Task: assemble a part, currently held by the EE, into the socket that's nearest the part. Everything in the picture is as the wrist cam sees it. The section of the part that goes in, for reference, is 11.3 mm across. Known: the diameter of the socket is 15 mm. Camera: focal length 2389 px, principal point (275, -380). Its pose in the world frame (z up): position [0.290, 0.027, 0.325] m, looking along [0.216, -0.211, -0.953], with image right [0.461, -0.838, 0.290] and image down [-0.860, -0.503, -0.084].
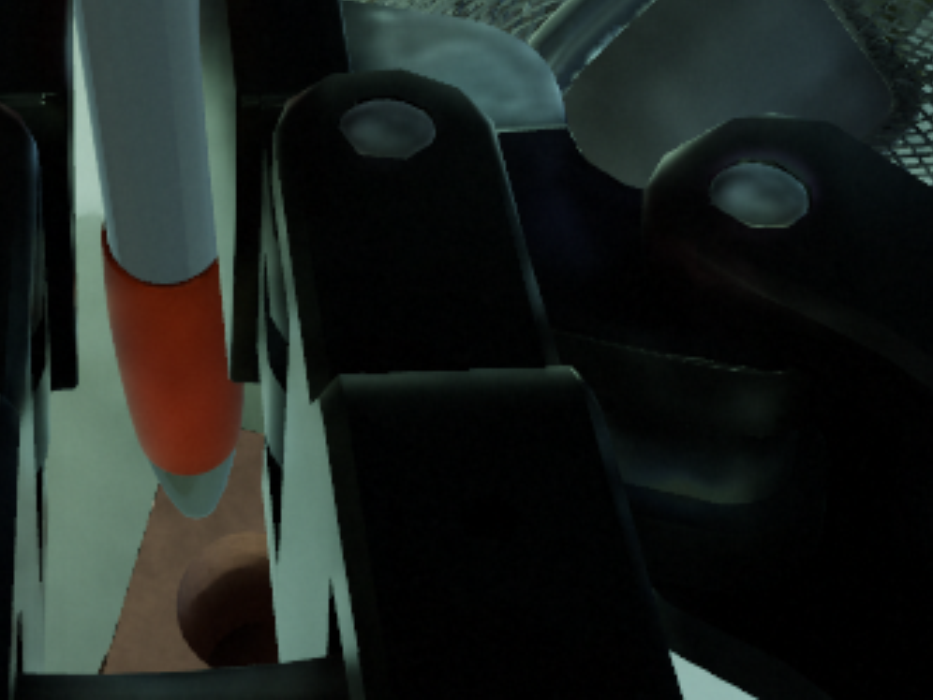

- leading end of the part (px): (197, 498)
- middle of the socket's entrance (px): (245, 602)
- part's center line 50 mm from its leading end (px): (170, 259)
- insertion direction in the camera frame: [0.06, 0.65, 0.76]
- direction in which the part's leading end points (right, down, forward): [0.02, 0.68, 0.74]
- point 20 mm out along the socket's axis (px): (231, 535)
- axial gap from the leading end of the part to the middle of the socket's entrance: 24.5 mm
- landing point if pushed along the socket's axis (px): (217, 583)
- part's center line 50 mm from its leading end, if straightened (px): (145, 277)
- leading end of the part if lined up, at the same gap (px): (227, 518)

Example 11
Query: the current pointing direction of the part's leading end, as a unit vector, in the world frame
[-0.41, -0.51, -0.75]

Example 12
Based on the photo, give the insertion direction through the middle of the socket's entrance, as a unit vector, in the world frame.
[-0.37, -0.54, -0.76]

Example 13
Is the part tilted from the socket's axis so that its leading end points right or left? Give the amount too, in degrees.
left, 2.8°

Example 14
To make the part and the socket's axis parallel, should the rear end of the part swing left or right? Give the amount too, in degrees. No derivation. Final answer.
left, 2.8°

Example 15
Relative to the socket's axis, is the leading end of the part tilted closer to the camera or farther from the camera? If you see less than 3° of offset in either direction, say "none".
none

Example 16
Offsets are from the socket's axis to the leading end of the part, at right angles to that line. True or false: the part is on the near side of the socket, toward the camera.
False

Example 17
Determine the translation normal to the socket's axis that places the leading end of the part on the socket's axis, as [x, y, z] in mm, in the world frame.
[-0.1, -3.0, 2.2]
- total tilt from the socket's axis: 3.0°
